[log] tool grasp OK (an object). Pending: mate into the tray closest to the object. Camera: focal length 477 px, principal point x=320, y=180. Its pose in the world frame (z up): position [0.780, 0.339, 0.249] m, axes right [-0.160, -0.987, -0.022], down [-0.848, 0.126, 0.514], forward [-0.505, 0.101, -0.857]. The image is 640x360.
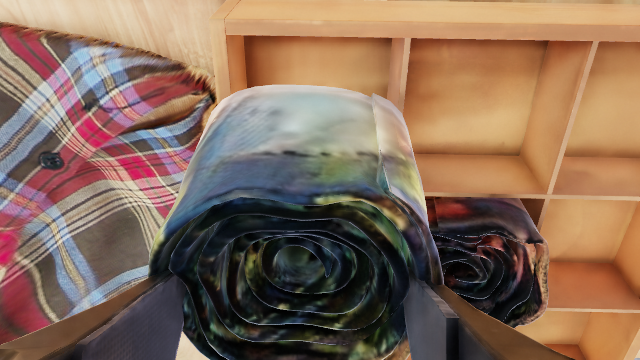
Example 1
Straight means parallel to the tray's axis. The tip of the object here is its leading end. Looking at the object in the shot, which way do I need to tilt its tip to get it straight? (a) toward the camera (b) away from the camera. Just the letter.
b

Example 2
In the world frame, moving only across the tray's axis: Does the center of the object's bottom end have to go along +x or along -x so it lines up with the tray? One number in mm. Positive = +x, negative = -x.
-0.1

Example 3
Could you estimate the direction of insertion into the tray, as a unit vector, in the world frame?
[0.00, 0.00, -1.00]
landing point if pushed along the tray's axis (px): x=312, y=119
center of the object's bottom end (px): x=307, y=176

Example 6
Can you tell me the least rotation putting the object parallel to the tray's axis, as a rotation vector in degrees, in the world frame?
[1, 6, 0]
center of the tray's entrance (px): x=314, y=119
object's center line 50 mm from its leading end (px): x=300, y=273
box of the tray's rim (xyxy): [225, 33, 406, 191]
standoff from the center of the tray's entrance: 55.0 mm
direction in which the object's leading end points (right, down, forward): [0.03, -0.60, 0.80]
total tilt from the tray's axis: 6 degrees
